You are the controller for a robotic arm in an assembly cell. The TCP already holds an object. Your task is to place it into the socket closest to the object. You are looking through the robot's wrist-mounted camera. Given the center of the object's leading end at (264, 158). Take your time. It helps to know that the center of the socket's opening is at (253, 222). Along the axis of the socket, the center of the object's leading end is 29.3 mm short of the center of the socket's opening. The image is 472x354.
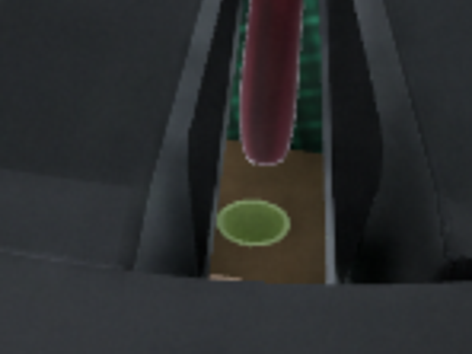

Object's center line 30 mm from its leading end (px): (274, 34)
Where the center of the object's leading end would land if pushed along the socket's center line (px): (259, 249)
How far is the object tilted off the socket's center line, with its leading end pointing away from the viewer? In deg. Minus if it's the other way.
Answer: 0
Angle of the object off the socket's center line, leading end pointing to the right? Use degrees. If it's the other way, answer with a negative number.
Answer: -1
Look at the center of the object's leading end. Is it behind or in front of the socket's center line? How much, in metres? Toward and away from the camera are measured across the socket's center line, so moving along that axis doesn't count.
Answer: In front, 0.0069 m
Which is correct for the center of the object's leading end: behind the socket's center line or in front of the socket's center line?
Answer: In front
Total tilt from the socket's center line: 1°
